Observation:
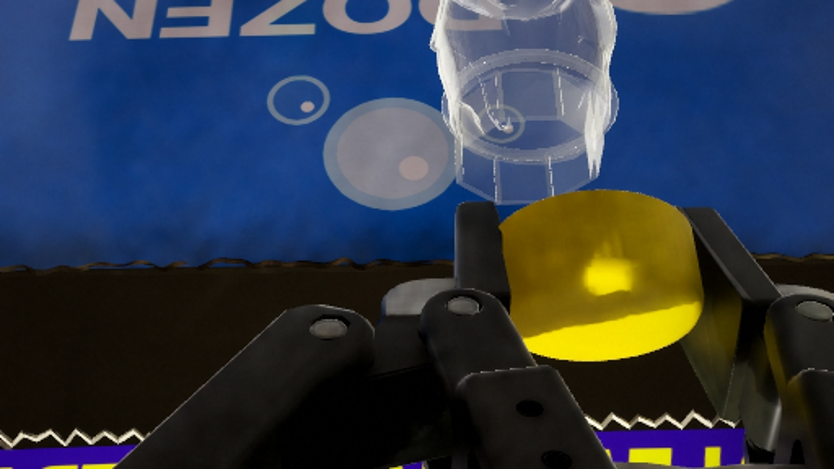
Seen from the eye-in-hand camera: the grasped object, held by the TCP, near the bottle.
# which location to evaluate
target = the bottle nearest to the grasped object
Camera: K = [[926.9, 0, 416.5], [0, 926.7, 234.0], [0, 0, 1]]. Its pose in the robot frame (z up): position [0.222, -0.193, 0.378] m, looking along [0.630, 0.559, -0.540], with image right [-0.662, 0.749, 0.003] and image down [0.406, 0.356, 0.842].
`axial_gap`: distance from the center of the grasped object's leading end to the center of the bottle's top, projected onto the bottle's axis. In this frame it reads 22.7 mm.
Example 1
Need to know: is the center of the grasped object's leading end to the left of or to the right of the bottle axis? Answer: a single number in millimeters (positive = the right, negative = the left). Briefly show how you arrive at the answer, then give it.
Leading end at (589, 243), bottle at (528, 163)
Gap along the axis ≈ 22.7 mm
Pushed straight on, it lands at (577, 141)
Its miss has a component of 51.1 px to the right
Scale that way ≈ 5.26 px/mm
Offset = 51.1 / 5.26 = 9.7 mm
=> 9.7
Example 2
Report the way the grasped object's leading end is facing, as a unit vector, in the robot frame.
[-0.01, 0.00, -1.00]
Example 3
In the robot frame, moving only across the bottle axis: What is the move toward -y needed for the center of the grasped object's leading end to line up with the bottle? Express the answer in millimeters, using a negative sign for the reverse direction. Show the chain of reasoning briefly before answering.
Move to the right ≈ -9.7 mm, along [-0.79, 0.62, 0.00]
Move away from the viewer ≈ 5.0 mm, along [0.62, 0.79, 0.00]
y: -9.7 × 0.62 + 5.0 × 0.79 = -2.1 mm
=> 2.1
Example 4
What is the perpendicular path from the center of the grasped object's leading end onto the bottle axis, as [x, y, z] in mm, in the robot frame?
[10.7, -2.1, 0.0]
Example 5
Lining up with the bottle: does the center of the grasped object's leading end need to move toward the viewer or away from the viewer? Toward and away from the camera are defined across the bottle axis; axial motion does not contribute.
Away
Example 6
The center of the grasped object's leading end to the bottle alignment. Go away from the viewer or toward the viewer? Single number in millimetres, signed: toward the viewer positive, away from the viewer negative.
-5.0
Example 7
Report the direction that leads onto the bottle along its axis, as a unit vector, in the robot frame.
[0.00, 0.00, -1.00]
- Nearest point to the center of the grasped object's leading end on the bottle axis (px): (536, 263)
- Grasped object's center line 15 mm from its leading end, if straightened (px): (599, 319)
